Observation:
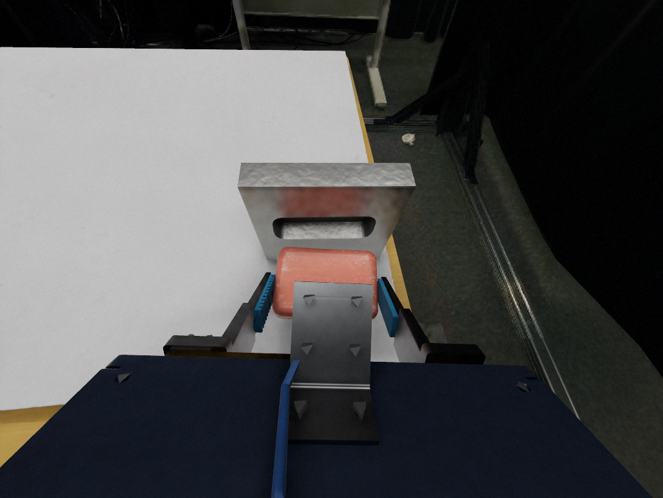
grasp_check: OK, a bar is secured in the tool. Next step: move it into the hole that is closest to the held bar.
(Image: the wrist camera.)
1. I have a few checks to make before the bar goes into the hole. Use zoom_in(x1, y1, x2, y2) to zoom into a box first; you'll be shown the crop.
zoom_in(240, 170, 440, 370)
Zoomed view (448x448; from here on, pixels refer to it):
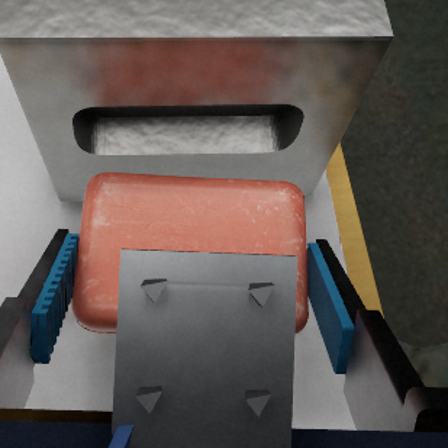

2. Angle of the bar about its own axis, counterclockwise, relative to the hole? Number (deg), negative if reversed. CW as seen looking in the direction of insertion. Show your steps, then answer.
Across its leading end, its midline runs from [97, 178] to [291, 187]
Matched to the hole, that would run from [97, 178] to [291, 188]
So it's rolled about 0°
Final answer: 0

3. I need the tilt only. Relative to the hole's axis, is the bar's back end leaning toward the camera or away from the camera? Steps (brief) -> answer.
Leading end at [194, 183]
20 mm back along its center line: [192, 235]
If it were straight, that would be at [197, 233]
The difference has a component of 1.8 px away from the camera
At about 1.04 px/mm, that's 1.8 / 1.04 = 1.7 mm
Its back end leans asin(1.7 / 20) = 5° that way, so its leading end points toward the camera
Final answer: away

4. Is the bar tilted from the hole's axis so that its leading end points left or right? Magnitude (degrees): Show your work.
Leading end at [194, 183]
20 mm back along its center line: [192, 235]
If it were straight, that would be at [197, 233]
The difference has a component of 4.9 px left
At about 2.81 px/mm, that's 4.9 / 2.81 = 1.7 mm
Its back end leans asin(1.7 / 20) = 5° that way, so its leading end points right
Final answer: 5° right

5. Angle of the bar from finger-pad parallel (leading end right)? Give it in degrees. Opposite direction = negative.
0

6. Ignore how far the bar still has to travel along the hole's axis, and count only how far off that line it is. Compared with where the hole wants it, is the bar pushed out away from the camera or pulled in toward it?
Pushed out

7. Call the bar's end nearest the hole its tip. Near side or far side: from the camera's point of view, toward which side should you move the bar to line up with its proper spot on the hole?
Near side
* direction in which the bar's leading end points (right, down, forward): [0.03, -0.92, 0.38]
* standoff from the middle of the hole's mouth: 14.9 mm
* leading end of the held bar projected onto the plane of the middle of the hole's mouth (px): [193, 148]
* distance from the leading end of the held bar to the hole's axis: 12.4 mm
